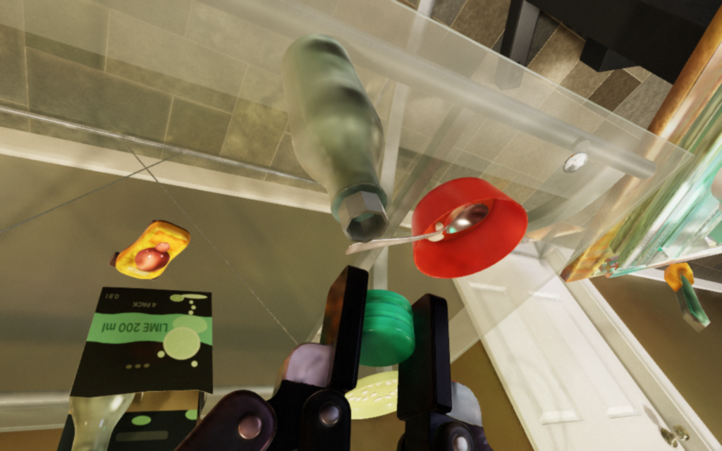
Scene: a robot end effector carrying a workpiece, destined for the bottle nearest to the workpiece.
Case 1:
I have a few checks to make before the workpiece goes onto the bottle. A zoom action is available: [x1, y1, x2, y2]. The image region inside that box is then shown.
[260, 170, 470, 380]
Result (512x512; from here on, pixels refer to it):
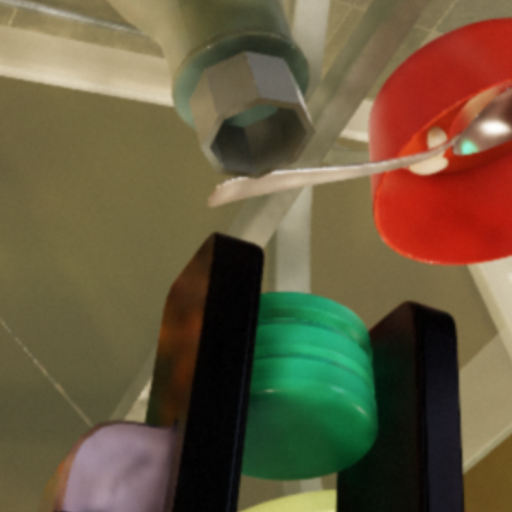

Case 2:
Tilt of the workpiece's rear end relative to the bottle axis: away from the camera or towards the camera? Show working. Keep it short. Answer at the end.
Leading end at (283, 342)
10 mm back along its center line: (284, 403)
If it were straight, that would be at (300, 404)
The difference has a component of 3.3 px towards the camera
At about 3.3 px/mm, that's 3.3 / 3.3 = 1.0 mm
Its rear end leans asin(1.0 / 10) = 6° that way, so its leading end points away from the camera
=> Towards

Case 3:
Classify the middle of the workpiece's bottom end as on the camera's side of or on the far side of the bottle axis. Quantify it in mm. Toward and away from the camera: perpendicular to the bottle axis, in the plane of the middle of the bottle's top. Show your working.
Leading end at (283, 342), bottle at (258, 140)
Gap along the axis ≈ 37.7 mm
Pushed straight on, it lands at (230, 157)
Its miss has a component of 9.0 px away from the camera
Scale that way ≈ 3.83 px/mm
Offset = 9.0 / 3.83 = 2.3 mm
=> Far side, 2.3 mm

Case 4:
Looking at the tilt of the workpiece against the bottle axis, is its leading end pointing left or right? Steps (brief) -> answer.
Leading end at (283, 342)
10 mm back along its center line: (284, 403)
If it were straight, that would be at (300, 404)
The difference has a component of 15.4 px left
At about 7.19 px/mm, that's 15.4 / 7.19 = 2.1 mm
Its rear end leans asin(2.1 / 10) = 12° that way, so its leading end points right
=> Right

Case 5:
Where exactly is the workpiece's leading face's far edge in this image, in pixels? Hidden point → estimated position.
(296, 389)

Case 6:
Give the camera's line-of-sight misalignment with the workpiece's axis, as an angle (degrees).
56°

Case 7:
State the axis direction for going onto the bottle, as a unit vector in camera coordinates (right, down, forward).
[-0.21, -0.70, 0.68]

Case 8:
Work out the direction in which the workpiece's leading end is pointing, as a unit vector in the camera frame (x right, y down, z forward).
[0.02, -0.68, 0.73]

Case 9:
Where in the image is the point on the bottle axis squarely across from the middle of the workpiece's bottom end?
(316, 324)
